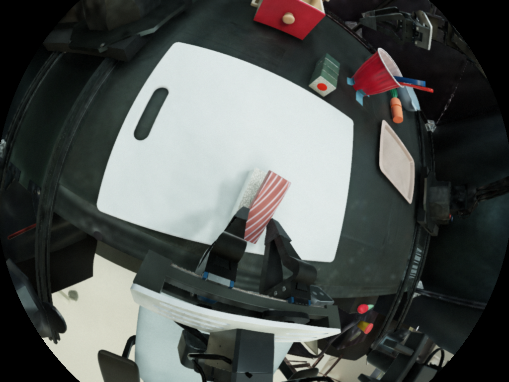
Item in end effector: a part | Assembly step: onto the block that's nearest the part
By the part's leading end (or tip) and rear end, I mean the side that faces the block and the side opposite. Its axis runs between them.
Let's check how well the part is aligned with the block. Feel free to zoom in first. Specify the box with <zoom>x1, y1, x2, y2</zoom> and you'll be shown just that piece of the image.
<zoom>220, 140, 340, 260</zoom>
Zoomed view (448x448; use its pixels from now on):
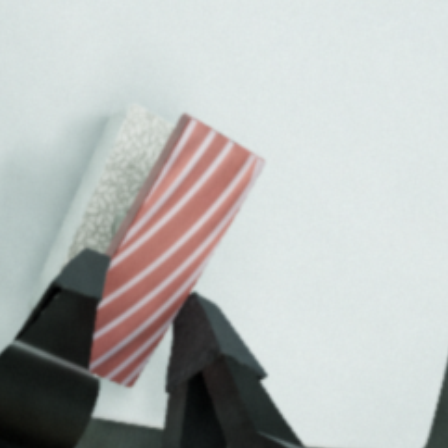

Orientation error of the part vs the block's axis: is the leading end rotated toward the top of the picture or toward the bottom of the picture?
Up

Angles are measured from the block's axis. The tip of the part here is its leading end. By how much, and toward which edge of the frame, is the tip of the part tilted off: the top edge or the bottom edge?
18° toward the top edge

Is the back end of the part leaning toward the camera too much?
Yes

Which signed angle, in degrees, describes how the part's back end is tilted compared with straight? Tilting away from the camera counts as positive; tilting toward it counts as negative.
-9°

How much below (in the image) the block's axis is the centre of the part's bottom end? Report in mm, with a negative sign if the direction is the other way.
5.5

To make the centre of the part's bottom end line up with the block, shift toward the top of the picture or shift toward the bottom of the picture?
Up
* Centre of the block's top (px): (138, 230)
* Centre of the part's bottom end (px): (154, 250)
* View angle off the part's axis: 22°
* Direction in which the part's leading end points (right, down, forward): [-0.15, -0.25, 0.96]
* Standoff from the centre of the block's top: 13.8 mm
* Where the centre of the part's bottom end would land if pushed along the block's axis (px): (137, 249)
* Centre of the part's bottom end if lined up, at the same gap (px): (154, 231)
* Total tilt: 20°
